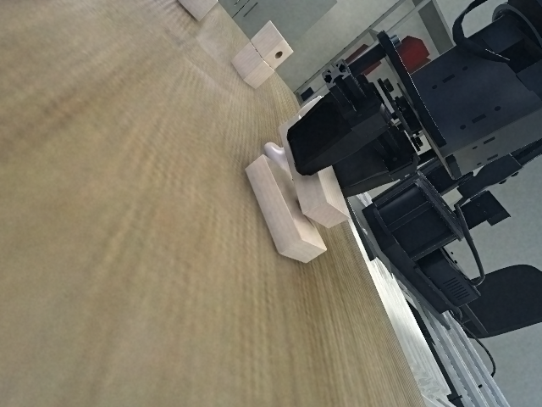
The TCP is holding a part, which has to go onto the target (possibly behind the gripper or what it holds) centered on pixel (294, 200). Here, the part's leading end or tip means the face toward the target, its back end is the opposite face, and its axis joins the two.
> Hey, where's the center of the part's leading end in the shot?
[302, 176]
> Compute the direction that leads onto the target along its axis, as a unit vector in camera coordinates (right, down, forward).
[-0.76, 0.56, 0.33]
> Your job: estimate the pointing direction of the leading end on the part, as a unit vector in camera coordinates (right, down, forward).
[-0.79, 0.44, 0.43]
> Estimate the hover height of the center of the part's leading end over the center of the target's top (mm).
10.5 mm
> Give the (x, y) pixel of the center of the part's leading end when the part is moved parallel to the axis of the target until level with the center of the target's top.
[288, 187]
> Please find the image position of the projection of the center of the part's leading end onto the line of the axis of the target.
[309, 189]
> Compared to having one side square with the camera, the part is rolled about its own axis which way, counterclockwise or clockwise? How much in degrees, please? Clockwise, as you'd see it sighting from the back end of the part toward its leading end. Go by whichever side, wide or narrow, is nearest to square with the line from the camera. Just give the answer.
Clockwise, 35°
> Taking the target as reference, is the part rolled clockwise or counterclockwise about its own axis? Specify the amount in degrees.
Clockwise, 1°
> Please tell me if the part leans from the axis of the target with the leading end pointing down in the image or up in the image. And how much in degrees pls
Up, 7°
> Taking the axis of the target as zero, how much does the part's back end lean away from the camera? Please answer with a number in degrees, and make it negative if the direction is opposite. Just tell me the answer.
-6
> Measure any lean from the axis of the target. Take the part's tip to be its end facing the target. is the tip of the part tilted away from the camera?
yes
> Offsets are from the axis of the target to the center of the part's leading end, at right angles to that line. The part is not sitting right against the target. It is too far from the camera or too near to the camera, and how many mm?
Too far from the camera, by 5.4 mm.
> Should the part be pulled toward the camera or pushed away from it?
pulled
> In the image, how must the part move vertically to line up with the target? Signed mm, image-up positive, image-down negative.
-8.2 mm
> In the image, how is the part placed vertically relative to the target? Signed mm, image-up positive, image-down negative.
+8.2 mm
